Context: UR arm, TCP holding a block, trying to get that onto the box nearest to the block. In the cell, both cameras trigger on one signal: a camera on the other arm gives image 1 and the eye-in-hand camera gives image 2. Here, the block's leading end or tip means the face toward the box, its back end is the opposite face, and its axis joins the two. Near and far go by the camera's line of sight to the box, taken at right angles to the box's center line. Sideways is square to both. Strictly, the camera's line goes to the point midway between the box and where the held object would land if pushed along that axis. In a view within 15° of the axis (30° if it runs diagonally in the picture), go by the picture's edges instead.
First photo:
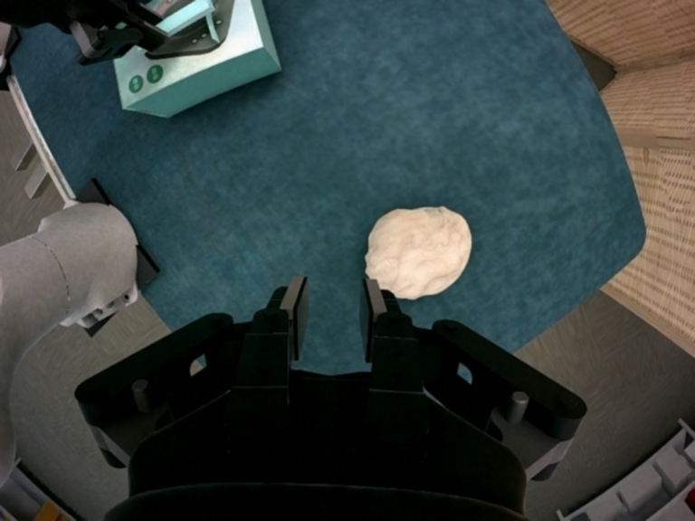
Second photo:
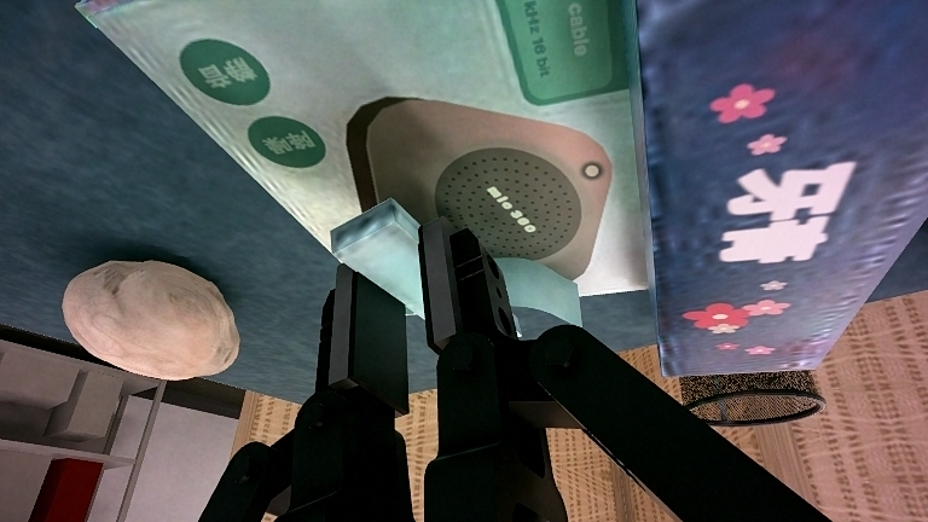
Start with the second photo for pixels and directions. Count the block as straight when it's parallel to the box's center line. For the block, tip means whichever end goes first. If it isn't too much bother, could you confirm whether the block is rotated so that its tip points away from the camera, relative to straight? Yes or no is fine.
Yes
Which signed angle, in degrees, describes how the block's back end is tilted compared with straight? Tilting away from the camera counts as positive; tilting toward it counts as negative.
-5°
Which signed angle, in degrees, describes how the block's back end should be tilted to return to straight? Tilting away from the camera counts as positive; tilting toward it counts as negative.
+5°
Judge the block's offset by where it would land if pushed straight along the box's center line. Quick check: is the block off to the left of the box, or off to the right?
It's off to the left.
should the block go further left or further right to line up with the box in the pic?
further right
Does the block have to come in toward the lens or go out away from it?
in
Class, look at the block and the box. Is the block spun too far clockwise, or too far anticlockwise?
anticlockwise
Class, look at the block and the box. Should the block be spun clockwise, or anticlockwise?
clockwise
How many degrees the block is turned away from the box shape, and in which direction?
9° counterclockwise
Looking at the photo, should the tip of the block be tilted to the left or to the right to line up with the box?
To the right.
